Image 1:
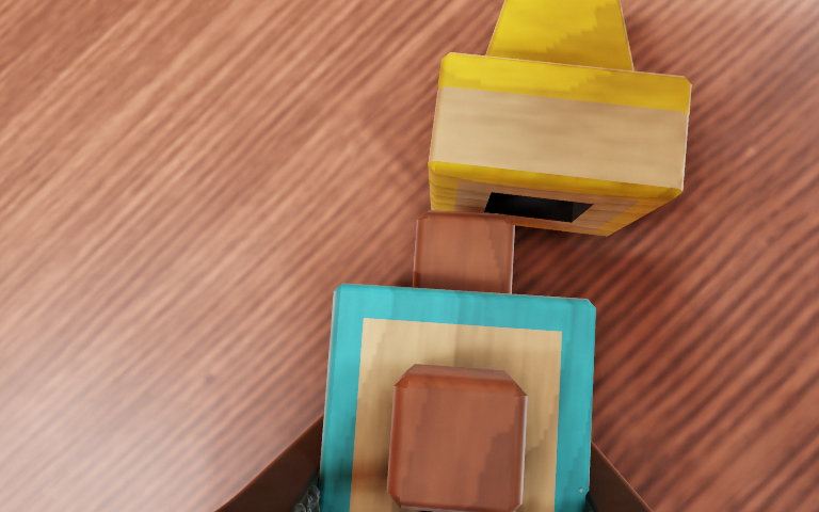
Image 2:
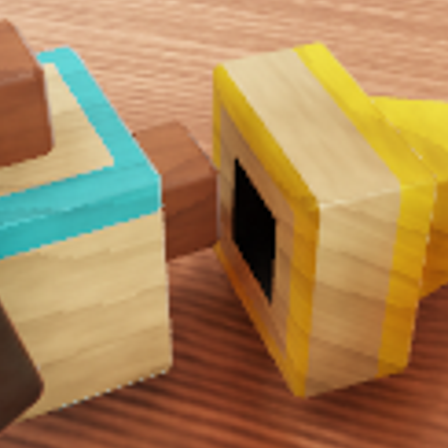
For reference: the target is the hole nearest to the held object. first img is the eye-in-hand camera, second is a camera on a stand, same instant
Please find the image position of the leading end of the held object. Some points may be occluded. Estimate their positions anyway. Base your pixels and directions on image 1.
(465, 218)
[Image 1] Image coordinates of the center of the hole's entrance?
(534, 208)
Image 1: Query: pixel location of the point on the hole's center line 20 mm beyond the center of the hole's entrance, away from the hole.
(519, 343)
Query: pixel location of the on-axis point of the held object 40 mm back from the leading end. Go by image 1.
(448, 499)
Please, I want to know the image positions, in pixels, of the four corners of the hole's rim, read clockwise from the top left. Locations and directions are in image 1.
(490, 192), (594, 204), (571, 223), (483, 212)
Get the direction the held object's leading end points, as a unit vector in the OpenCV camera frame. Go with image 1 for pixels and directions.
[0.07, -0.99, 0.09]
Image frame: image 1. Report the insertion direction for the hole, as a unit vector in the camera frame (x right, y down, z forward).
[0.13, -0.98, 0.12]
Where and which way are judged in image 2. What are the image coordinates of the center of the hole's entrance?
(252, 230)
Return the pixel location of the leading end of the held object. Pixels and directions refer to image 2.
(203, 181)
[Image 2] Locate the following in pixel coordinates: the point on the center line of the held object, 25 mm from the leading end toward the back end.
(20, 235)
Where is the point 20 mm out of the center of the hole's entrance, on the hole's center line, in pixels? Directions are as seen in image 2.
(99, 266)
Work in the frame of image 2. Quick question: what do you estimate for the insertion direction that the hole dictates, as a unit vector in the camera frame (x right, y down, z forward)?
[0.95, -0.21, 0.23]
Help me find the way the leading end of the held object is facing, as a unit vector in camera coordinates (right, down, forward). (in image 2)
[0.93, -0.28, 0.26]
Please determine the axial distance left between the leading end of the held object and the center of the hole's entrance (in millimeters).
2.9 mm
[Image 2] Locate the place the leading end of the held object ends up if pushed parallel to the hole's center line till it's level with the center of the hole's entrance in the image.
(224, 176)
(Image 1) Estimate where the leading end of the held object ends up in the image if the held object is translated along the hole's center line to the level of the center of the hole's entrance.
(467, 199)
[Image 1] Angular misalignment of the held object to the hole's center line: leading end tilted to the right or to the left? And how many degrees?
Left, 3°
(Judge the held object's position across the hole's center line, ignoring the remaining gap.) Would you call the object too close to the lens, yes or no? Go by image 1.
Yes
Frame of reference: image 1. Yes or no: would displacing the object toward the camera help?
No
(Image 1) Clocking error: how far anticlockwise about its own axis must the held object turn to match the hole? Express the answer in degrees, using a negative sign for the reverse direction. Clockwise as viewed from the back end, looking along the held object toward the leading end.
-1
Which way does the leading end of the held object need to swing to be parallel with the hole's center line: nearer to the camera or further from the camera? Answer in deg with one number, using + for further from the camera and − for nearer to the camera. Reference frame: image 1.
2
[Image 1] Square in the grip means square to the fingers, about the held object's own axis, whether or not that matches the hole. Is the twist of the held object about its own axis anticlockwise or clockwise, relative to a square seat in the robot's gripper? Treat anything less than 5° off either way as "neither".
neither
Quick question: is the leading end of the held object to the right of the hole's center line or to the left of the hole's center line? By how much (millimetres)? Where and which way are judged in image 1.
Left, 9.9 mm
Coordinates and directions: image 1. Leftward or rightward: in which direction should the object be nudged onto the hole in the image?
Rightward
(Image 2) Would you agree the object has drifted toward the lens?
No
